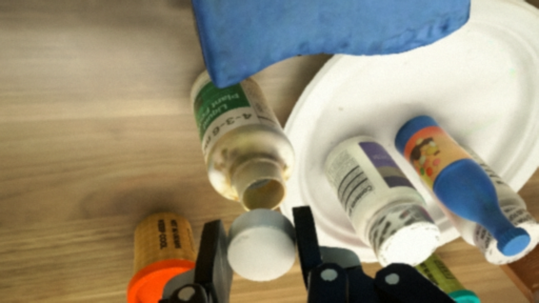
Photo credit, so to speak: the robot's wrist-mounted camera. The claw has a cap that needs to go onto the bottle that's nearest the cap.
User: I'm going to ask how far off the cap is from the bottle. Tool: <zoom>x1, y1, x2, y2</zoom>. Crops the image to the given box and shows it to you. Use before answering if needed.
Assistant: <zoom>180, 150, 320, 290</zoom>
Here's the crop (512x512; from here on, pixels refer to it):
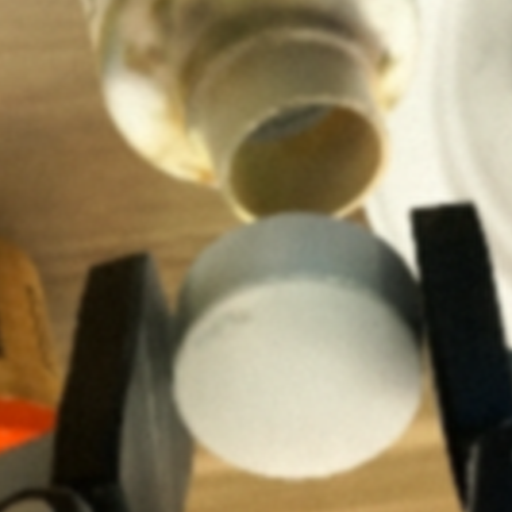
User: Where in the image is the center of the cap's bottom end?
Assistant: [298, 316]
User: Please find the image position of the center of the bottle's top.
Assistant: [306, 166]
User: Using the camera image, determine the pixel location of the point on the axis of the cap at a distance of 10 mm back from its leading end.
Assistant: [299, 374]
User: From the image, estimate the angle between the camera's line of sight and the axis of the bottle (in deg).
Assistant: 44°
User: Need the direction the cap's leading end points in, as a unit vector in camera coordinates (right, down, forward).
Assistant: [-0.02, -0.45, 0.90]
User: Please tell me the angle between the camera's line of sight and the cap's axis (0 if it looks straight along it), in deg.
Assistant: 37°
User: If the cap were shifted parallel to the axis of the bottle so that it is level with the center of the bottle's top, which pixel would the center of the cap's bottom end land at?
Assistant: [253, 185]
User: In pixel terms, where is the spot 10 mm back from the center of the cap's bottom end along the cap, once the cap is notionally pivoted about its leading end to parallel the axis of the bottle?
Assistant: [322, 383]
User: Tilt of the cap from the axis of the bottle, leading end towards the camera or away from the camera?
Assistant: away
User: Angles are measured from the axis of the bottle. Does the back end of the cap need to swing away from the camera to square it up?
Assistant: Yes
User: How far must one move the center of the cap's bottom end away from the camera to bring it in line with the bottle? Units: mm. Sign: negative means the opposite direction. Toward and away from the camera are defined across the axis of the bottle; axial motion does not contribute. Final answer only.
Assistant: 0.0
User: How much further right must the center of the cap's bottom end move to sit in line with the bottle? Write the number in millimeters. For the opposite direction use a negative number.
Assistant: +6.7
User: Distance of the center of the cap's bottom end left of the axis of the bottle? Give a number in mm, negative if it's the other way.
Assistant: +6.7
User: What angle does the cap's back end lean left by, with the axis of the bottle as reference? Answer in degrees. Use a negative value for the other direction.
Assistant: +11
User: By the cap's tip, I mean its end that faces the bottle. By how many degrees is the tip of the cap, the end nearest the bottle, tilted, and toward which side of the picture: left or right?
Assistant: 11° to the right
